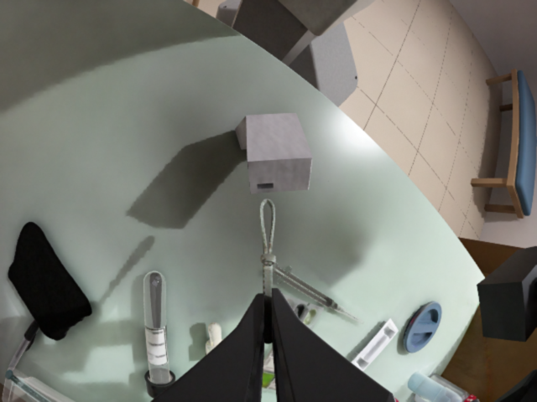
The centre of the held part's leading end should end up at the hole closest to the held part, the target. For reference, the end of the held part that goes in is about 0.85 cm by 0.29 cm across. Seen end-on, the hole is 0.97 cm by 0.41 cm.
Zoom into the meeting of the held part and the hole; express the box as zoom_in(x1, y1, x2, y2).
zoom_in(230, 150, 330, 250)
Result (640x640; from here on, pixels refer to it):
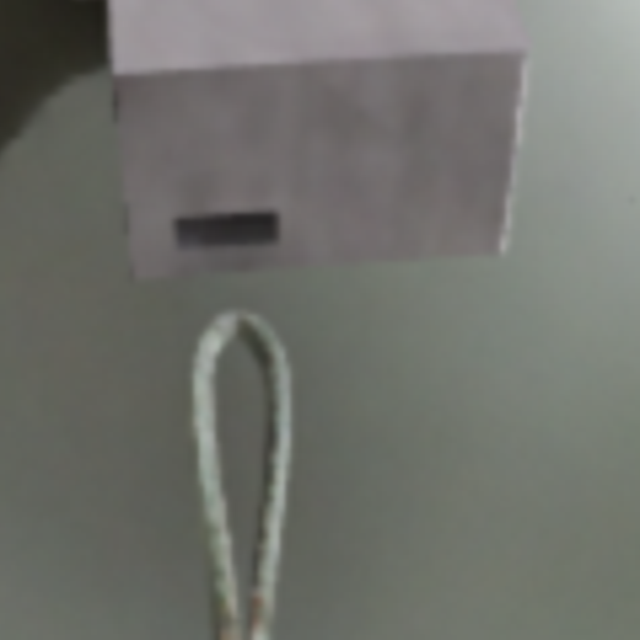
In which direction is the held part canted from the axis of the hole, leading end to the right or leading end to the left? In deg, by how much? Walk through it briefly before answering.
Leading end at (239, 323)
30 mm back along its center line: (241, 589)
If it were straight, that would be at (268, 588)
The difference has a component of 26.8 px to the left
At about 12.34 px/mm, that's 26.8 / 12.34 = 2.2 mm
Its back end leans asin(2.2 / 30) = 4° that way, so its leading end points to the right
So: right, 4°
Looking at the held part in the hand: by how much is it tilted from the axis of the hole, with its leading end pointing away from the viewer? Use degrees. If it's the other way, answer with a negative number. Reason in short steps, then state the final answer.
Leading end at (239, 323)
30 mm back along its center line: (241, 589)
If it were straight, that would be at (268, 588)
The difference has a component of 1.1 px toward the viewer
At about 6.83 px/mm, that's 1.1 / 6.83 = 0.2 mm
Its back end leans asin(0.2 / 30) = 0° that way
So: 0
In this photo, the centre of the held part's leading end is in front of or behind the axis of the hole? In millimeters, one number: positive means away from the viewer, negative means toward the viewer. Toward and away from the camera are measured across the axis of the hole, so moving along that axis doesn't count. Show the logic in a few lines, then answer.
Leading end at (239, 323), hole at (226, 230)
Gap along the axis ≈ 7.4 mm
Pushed straight in, it lands at (232, 268)
Its miss has a component of 39.0 px away from the viewer
Scale that way ≈ 7.52 px/mm
Offset = 39.0 / 7.52 = 5.2 mm
So: 5.2
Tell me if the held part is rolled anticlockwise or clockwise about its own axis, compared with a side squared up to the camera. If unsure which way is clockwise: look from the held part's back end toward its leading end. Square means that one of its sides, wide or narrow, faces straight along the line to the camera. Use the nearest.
clockwise
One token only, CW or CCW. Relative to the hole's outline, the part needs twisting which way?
CCW
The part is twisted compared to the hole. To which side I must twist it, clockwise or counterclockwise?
Counterclockwise
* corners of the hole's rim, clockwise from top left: (173, 218), (277, 211), (277, 242), (176, 249)
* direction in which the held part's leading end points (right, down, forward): [-0.01, -0.72, 0.69]
